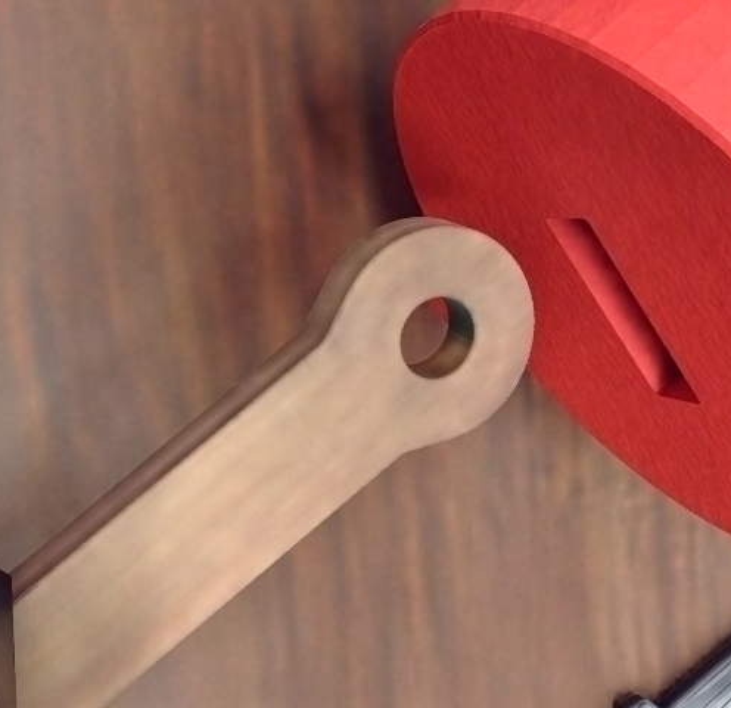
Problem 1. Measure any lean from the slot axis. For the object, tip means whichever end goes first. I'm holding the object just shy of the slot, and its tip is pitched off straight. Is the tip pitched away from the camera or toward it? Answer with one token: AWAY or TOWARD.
TOWARD
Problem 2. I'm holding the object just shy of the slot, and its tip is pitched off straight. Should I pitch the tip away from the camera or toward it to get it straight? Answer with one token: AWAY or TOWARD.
AWAY
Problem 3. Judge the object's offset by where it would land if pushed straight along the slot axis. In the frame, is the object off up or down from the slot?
up
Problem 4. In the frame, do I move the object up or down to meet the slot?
down
